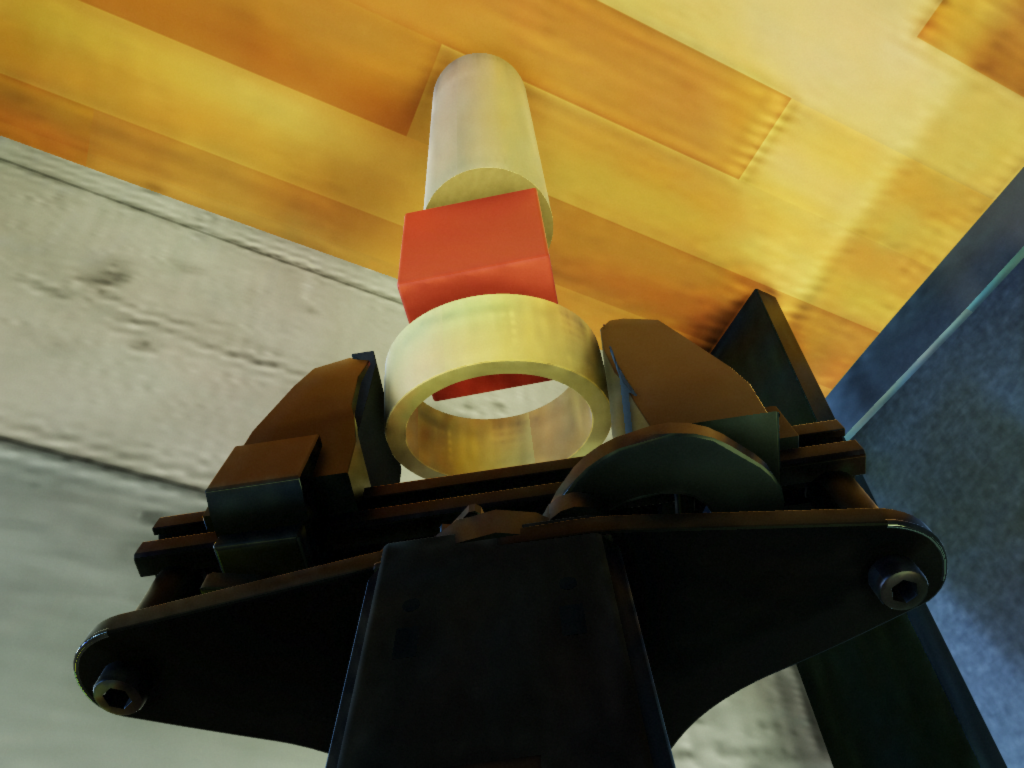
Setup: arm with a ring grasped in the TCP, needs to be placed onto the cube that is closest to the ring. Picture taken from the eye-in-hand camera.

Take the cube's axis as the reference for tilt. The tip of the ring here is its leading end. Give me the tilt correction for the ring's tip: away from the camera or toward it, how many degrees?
Away from the camera, 15°
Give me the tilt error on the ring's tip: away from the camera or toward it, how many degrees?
Toward the camera, 15°
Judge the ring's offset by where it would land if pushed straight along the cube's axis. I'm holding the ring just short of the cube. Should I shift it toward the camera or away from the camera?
I should shift it toward the camera.
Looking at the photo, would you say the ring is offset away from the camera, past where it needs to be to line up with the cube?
Yes
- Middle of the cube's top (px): [488, 334]
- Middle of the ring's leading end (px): [493, 367]
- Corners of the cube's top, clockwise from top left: [394, 284], [550, 254], [572, 379], [433, 404]
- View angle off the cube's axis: 34 degrees
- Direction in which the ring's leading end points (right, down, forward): [-0.09, -0.79, 0.61]
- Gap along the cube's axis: 8 mm
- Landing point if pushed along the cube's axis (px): [492, 343]
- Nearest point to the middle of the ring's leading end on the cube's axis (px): [489, 358]
